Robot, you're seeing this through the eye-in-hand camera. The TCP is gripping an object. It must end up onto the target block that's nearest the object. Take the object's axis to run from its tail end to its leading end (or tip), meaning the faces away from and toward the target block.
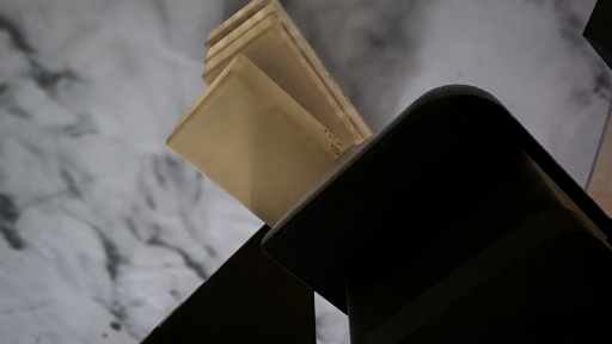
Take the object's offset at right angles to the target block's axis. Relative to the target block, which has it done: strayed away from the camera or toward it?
away

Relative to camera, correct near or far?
Near

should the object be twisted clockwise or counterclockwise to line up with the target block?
clockwise

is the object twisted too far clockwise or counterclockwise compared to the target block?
counterclockwise

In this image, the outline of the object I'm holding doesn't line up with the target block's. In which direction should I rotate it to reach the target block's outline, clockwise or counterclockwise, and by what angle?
Clockwise, 12°.

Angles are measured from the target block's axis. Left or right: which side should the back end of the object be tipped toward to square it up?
Right

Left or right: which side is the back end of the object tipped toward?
Left
